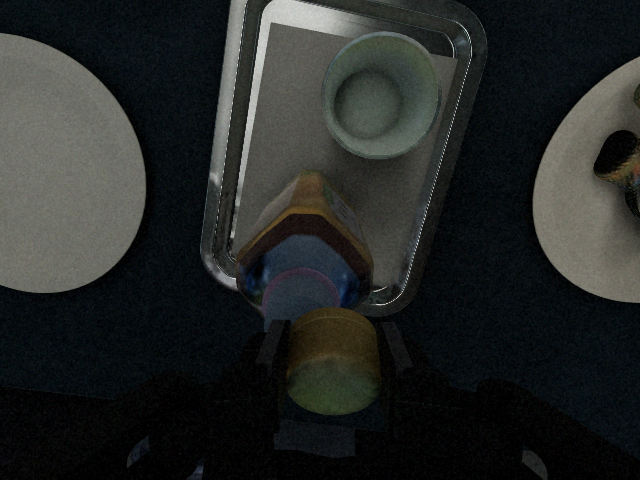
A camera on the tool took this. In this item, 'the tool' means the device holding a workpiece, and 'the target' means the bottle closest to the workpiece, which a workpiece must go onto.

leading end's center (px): (332, 339)
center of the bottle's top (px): (298, 327)
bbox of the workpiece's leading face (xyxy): [288, 306, 376, 368]
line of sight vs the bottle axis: 28°
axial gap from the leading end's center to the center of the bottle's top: 8.9 mm
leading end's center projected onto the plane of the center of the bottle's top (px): (332, 327)
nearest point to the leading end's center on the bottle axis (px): (297, 339)
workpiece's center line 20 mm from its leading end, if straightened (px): (333, 370)

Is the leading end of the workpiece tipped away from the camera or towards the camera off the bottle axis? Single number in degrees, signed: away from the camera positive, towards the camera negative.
-17

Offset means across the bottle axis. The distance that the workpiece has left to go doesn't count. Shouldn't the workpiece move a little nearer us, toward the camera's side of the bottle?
No
